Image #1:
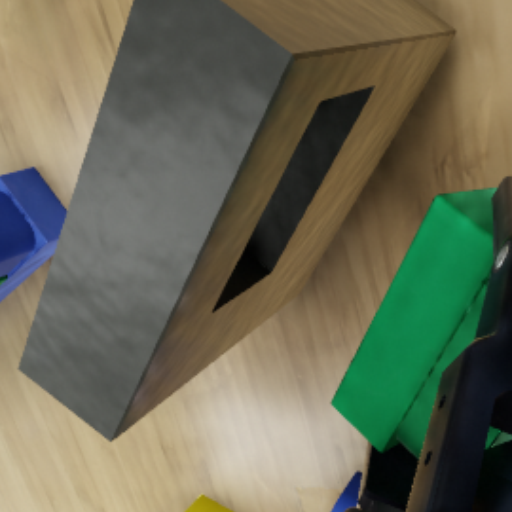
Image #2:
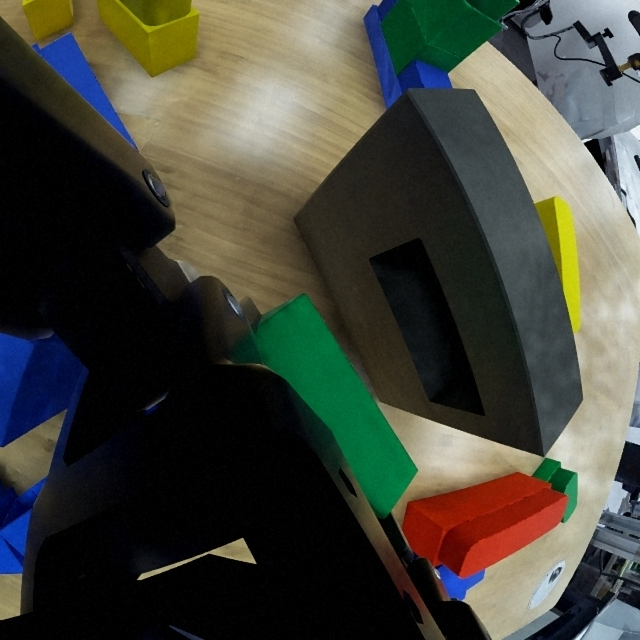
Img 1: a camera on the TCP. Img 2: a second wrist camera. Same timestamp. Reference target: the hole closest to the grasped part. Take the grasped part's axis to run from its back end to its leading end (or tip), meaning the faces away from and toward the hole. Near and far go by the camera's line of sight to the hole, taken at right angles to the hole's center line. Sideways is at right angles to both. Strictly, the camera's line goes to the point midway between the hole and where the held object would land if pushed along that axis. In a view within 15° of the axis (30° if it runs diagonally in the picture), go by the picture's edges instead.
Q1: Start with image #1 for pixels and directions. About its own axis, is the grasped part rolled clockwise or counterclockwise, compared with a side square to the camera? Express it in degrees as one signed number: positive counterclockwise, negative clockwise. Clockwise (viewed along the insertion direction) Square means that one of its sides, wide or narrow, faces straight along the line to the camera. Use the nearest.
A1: +30.5

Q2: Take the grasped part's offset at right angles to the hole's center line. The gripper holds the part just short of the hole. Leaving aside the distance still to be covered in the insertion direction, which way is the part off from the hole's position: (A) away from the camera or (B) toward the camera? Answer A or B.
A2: B

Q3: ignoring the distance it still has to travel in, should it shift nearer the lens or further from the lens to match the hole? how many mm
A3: further from the lens, 0.6 mm

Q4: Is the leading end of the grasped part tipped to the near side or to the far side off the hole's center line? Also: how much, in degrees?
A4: Far side, 19.5°

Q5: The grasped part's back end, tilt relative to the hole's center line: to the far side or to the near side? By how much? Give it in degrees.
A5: Near side, 19.5°
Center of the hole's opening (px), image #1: (291, 202)
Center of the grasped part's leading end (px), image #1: (414, 298)
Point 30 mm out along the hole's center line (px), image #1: (385, 274)
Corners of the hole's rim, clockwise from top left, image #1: (319, 101), (376, 85), (271, 272), (210, 314)
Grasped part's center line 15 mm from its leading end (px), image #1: (459, 335)
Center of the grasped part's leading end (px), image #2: (335, 396)
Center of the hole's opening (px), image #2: (427, 334)
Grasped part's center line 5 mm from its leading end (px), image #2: (324, 407)
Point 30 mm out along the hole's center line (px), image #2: (359, 379)
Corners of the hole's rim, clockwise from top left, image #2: (368, 258), (419, 237), (485, 416), (429, 401)
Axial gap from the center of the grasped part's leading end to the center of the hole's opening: 39.5 mm
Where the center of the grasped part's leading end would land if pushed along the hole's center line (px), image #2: (428, 334)
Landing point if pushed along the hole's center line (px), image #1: (290, 202)

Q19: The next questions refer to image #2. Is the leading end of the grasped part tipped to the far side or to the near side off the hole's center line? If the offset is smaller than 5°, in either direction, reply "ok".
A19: Far side
